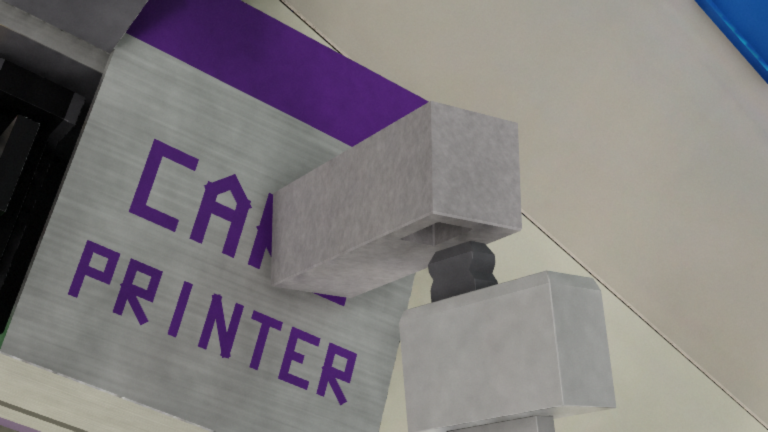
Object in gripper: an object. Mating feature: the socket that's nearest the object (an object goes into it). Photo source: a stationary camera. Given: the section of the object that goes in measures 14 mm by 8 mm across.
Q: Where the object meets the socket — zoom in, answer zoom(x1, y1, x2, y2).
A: zoom(280, 132, 580, 432)
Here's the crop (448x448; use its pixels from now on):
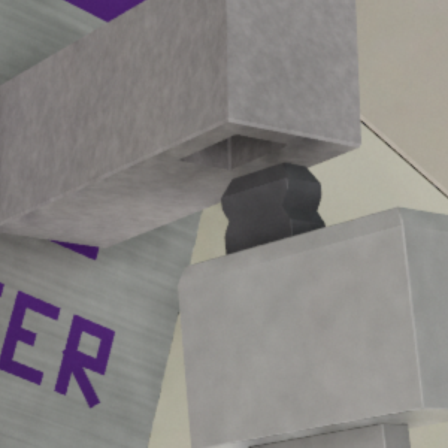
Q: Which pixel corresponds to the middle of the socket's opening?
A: (233, 152)
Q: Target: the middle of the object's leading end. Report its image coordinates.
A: (268, 171)
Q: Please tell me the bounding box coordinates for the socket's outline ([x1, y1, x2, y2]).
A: [177, 134, 290, 170]
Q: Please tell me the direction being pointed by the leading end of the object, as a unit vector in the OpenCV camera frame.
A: [-0.08, -0.96, 0.27]
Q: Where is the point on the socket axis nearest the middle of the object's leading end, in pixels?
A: (233, 175)
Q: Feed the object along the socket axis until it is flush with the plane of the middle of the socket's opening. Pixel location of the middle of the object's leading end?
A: (268, 148)
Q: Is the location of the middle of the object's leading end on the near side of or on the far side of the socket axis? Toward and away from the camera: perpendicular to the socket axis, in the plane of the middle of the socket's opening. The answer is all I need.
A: near side
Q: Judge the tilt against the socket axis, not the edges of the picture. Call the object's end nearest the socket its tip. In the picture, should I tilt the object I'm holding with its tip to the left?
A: No
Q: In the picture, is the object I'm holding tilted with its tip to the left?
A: Yes
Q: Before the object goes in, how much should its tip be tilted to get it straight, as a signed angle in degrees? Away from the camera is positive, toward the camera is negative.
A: +2°
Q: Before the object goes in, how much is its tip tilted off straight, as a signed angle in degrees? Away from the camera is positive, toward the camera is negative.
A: -2°
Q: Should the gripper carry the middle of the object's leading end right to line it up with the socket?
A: no
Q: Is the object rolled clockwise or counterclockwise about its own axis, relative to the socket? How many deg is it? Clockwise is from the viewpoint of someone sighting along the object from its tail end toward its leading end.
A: 11° clockwise
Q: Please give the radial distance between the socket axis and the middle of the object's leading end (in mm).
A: 5.7
